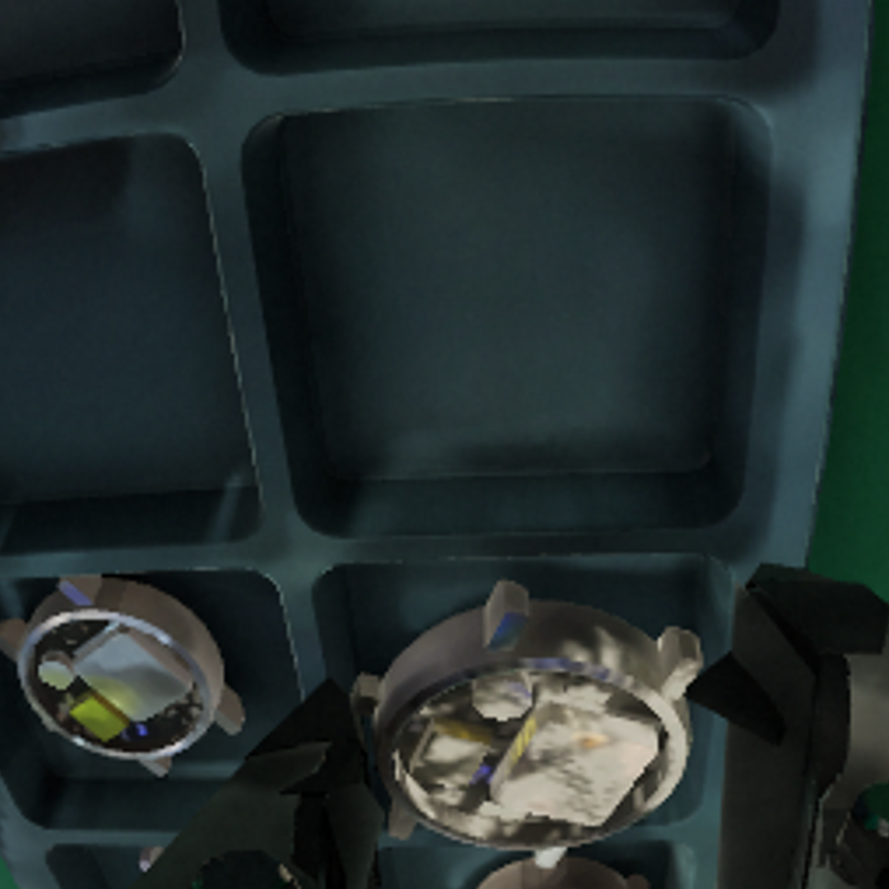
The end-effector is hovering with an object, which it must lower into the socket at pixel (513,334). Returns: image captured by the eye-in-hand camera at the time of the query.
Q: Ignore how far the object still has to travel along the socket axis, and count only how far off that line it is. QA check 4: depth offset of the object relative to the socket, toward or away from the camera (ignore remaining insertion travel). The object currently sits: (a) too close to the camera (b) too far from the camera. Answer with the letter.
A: b
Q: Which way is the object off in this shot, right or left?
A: It's off to the right.
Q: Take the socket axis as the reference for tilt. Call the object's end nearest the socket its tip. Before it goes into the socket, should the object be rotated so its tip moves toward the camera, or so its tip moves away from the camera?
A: It should be rotated so its tip moves away from the camera.
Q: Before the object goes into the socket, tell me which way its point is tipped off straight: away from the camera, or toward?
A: Toward
